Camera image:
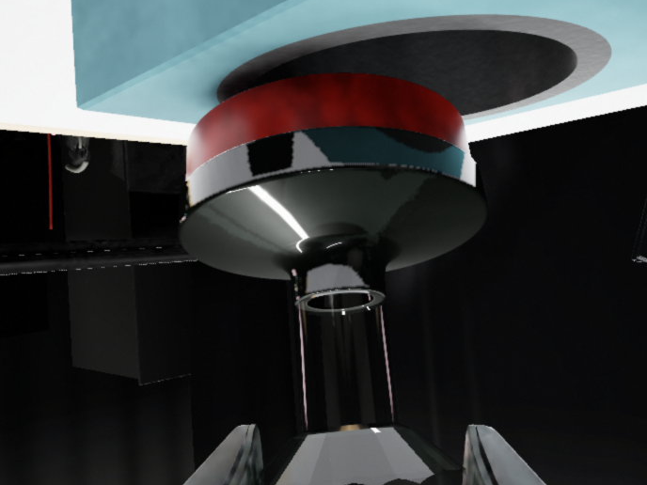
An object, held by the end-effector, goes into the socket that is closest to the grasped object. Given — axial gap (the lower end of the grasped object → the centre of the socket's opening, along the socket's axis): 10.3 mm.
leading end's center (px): [327, 153]
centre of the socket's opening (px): [407, 90]
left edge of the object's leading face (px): [193, 169]
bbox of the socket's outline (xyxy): [248, 29, 576, 126]
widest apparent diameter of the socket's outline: 331 px
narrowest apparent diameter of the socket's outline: 89 px
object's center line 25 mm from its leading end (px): [339, 287]
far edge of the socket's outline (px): [401, 124]
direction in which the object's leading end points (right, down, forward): [-0.09, -0.93, 0.36]
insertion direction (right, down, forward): [-0.08, -1.00, 0.06]
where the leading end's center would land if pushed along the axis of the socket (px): [323, 97]
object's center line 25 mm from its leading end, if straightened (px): [338, 292]
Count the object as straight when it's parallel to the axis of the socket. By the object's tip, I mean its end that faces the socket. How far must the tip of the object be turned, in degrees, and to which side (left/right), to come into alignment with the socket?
2 degrees, right
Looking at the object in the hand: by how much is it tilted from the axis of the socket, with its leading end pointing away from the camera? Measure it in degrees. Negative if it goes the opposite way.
+18
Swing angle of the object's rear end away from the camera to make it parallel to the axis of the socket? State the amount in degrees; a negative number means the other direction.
+18
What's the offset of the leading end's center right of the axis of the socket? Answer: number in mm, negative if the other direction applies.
-15
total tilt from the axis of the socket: 18°
